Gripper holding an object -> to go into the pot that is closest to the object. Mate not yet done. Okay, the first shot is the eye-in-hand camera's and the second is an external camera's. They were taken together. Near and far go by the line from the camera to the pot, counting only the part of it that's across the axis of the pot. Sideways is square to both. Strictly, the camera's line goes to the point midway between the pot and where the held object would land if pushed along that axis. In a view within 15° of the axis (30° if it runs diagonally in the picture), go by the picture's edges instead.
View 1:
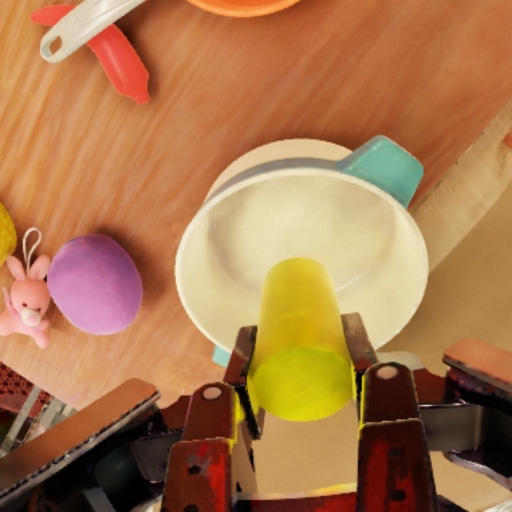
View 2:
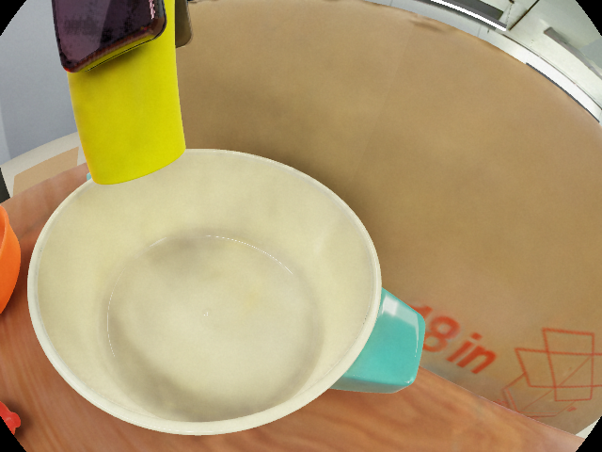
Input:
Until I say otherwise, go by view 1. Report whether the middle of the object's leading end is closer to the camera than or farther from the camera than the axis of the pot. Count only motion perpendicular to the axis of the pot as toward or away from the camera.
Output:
Closer
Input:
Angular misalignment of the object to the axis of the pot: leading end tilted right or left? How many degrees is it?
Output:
Left, 1.2°
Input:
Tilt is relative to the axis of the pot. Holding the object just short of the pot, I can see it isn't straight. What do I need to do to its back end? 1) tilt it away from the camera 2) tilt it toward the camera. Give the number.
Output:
1
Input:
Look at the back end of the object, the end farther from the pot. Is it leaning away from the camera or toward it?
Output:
Toward it
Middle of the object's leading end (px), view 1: [298, 289]
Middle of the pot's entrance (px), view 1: [302, 290]
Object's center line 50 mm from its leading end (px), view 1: [302, 369]
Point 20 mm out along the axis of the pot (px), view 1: [303, 319]
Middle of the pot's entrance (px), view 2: [199, 220]
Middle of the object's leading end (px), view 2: [138, 160]
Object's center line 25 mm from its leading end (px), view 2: [122, 74]
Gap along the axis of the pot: 21.3 mm
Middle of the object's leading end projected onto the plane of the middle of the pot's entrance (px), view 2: [146, 218]
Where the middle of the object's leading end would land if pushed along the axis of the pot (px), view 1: [297, 259]
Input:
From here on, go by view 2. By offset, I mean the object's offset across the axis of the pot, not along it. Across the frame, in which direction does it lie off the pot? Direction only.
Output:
left
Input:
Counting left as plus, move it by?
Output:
-17.9 mm
